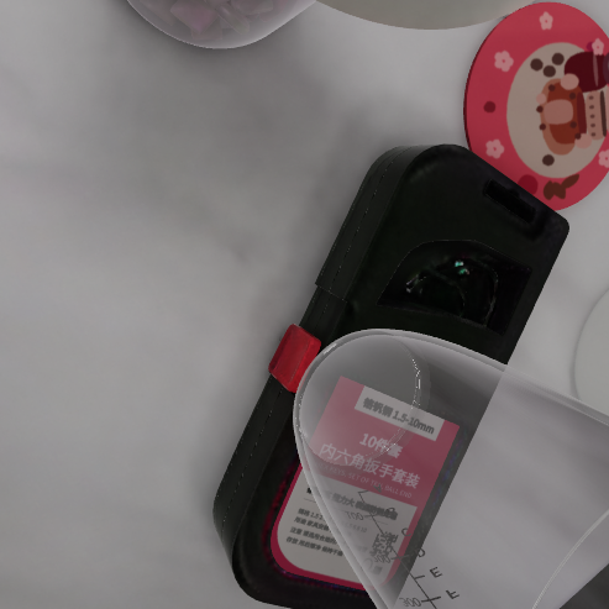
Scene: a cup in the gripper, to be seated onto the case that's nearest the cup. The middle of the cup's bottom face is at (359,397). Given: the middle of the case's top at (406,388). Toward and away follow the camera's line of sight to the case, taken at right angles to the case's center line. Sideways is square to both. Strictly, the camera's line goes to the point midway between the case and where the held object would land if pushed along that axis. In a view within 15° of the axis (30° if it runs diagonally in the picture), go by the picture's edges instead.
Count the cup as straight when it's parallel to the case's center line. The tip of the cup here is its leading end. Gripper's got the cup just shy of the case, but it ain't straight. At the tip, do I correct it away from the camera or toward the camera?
Away

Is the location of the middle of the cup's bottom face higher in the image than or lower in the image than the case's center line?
Lower

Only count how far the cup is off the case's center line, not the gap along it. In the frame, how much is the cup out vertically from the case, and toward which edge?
15.7 mm, toward the bottom edge

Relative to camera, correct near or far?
Far

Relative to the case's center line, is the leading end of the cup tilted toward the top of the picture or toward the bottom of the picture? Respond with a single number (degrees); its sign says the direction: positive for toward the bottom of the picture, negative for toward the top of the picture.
-0.5

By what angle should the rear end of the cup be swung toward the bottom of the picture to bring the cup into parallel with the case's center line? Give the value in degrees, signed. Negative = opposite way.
-0.5

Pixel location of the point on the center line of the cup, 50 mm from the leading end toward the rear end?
(425,455)

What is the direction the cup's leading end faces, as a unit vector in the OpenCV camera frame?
[-0.47, -0.20, 0.86]

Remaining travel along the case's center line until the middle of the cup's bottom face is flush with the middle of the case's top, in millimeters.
5.2 mm

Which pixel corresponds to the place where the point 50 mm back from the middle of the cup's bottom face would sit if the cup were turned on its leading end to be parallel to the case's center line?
(419,449)

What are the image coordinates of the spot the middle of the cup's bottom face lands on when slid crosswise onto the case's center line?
(412,392)

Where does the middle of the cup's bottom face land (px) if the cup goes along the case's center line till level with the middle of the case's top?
(354,393)
